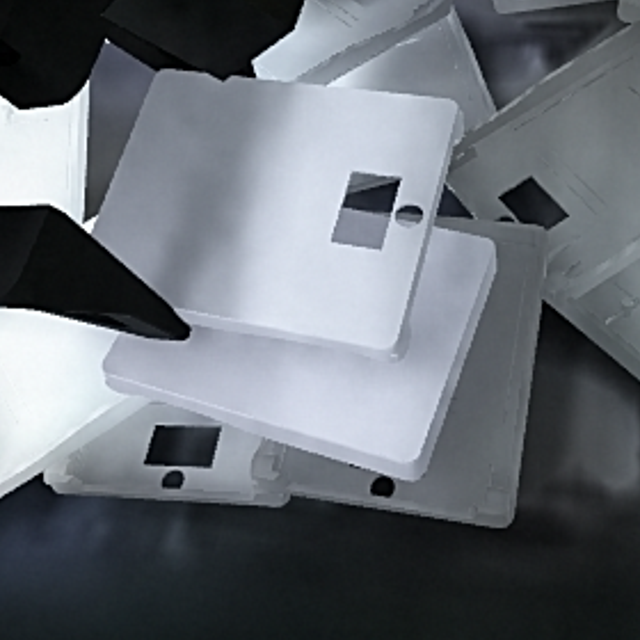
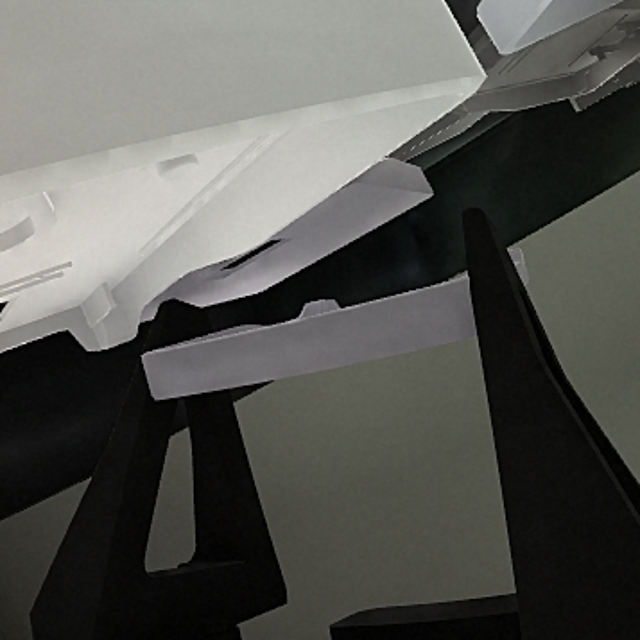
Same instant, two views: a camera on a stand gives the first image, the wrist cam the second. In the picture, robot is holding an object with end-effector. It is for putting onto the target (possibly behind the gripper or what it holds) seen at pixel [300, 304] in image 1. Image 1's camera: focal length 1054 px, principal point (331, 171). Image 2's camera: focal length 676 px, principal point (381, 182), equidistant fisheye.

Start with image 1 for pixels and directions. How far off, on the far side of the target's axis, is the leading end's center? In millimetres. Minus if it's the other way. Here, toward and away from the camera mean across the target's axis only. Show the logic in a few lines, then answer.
Image 1: leading end at (275, 211), target at (300, 304)
Image 2: leading end at (361, 293), target at (292, 253)
Let g be the gap along the axis, d the offset away from image 1's camera, and s the offset to the right in image 1
s ≈ 0.7 mm
In image 1 it looks 24.6 mm out along the axis: 0.59 g + 0.81 d = 24.6
In image 2 it looks 15.5 mm out along the axis: 0.99 g - 0.11 d + 0.07 s = 15.5
Solving: g = 17.6 mm, d = 17.6 mm
=> 17.6
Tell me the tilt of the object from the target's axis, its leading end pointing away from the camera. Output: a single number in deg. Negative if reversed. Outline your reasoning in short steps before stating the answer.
If it were straight, the object would be seen about 41° from end-on
It's seen about 32° from end-on
Its tail end leans 41 - 32 = 9° toward the camera, so its leading end points away from the camera
=> 9
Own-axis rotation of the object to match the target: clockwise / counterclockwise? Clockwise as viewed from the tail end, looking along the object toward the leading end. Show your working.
Across its leading end, its midline runs from (234, 333) to (311, 101)
Matched to the target, that would run from (227, 332) to (317, 102)
So it's rolled about 3° counterclockwise
=> Clockwise
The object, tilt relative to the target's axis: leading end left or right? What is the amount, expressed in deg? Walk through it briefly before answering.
Leading end at (275, 211)
10 mm back along its center line: (263, 193)
If it were straight, that would be at (267, 186)
The difference has a component of 5.9 px left
At about 3.99 px/mm, that's 5.9 / 3.99 = 1.5 mm
Its tail end leans asin(1.5 / 10) = 9° that way, so its leading end points right
=> Right, 9 degrees
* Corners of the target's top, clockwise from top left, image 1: (208, 176), (500, 238), (418, 469), (93, 371)
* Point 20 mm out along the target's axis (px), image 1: (286, 258)
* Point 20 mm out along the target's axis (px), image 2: (328, 323)
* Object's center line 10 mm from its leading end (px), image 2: (372, 334)
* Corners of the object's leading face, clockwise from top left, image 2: (132, 353), (309, 302), (522, 246), (464, 274)
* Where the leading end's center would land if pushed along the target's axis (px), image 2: (327, 227)
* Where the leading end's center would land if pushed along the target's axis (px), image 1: (287, 252)
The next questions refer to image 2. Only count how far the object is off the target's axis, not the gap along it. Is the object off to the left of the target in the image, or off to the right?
It's off to the right.
